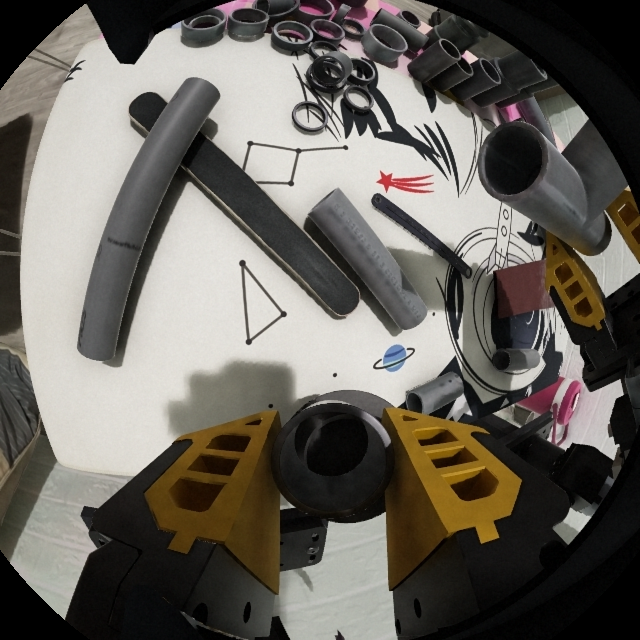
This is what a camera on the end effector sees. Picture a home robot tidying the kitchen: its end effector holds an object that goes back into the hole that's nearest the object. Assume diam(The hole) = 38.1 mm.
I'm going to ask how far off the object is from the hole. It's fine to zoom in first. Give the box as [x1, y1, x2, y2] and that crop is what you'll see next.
[230, 360, 420, 550]
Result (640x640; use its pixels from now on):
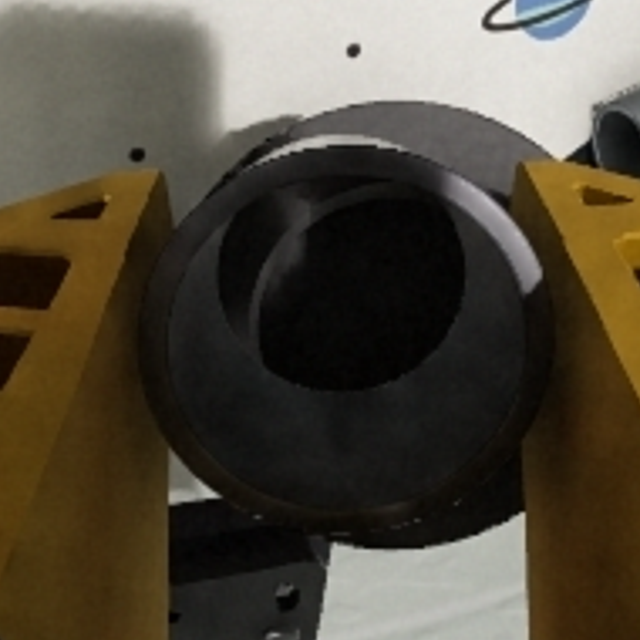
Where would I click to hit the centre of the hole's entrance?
[400, 325]
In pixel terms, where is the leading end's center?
[341, 276]
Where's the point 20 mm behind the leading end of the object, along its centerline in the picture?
[344, 312]
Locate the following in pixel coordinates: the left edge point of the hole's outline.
[248, 326]
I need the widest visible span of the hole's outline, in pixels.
299
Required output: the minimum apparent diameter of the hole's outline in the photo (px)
285
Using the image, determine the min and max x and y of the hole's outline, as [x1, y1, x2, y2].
[249, 181, 547, 468]
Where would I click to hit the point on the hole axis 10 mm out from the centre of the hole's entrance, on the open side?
[407, 324]
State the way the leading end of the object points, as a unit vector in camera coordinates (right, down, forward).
[0.02, 0.27, 0.96]
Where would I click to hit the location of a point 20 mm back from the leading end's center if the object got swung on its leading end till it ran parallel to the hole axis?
[344, 265]
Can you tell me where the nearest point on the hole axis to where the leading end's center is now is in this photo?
[406, 324]
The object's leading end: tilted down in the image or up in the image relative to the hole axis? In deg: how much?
13° up
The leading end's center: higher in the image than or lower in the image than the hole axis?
Higher
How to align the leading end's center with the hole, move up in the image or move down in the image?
Down
